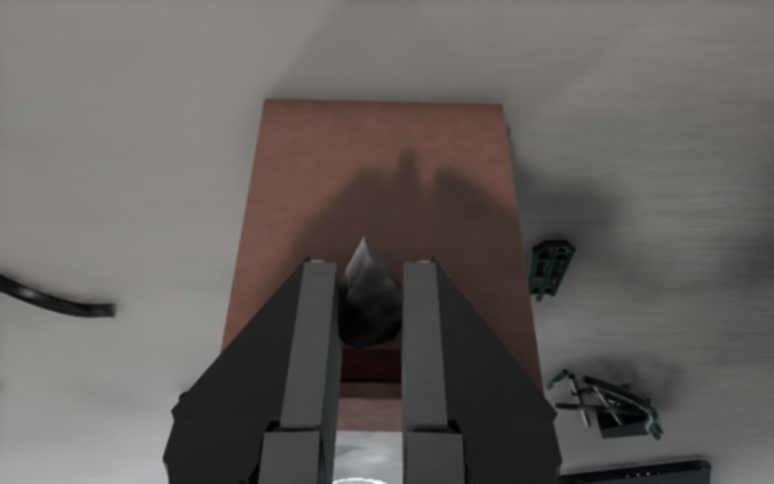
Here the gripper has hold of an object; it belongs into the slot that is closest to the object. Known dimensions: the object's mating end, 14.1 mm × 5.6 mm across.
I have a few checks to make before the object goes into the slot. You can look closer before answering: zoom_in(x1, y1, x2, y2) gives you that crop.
zoom_in(240, 220, 480, 460)
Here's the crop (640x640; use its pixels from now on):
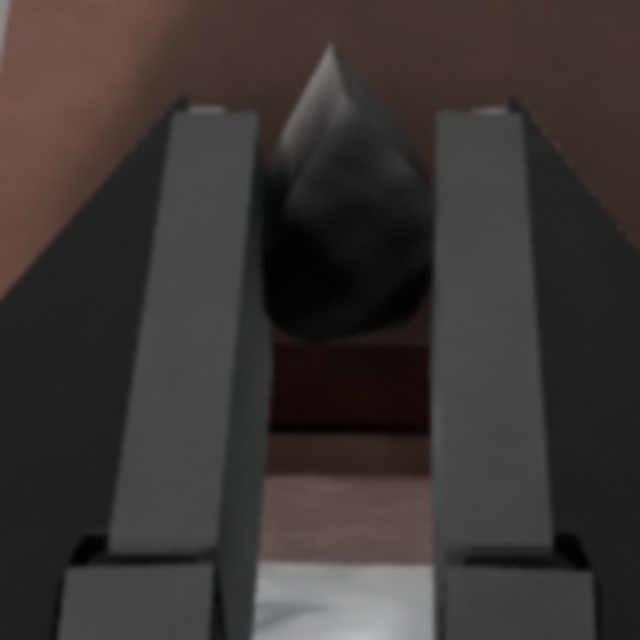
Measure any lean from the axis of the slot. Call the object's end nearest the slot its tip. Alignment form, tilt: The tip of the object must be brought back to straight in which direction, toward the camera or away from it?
The tip must be brought back 12.4° away from the camera.
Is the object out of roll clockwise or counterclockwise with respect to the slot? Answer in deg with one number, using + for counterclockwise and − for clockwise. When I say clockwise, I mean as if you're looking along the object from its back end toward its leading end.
10.8
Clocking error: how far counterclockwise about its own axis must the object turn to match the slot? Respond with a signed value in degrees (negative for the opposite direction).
-10.8
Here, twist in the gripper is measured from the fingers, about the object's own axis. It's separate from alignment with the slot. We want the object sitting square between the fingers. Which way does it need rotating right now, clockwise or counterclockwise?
It needs rotating clockwise, by 11.2°.
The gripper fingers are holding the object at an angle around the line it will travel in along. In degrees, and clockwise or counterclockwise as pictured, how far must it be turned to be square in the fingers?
11.2 degrees, clockwise
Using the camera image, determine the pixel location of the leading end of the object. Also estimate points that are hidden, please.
[344, 312]
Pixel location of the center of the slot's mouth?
[338, 388]
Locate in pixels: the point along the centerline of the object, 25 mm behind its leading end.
[348, 69]
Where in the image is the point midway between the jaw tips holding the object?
[349, 257]
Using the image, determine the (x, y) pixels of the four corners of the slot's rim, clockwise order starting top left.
[240, 341], [438, 345], [439, 435], [234, 432]
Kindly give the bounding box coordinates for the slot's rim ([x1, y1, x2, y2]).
[234, 341, 439, 435]
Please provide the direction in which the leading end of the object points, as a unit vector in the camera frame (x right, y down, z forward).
[-0.03, 0.76, 0.65]
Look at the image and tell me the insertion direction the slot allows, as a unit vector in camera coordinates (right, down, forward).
[-0.02, 0.60, 0.80]
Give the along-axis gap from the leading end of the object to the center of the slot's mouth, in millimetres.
12.0 mm
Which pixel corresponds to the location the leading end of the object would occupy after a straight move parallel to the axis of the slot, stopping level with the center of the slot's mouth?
[343, 383]
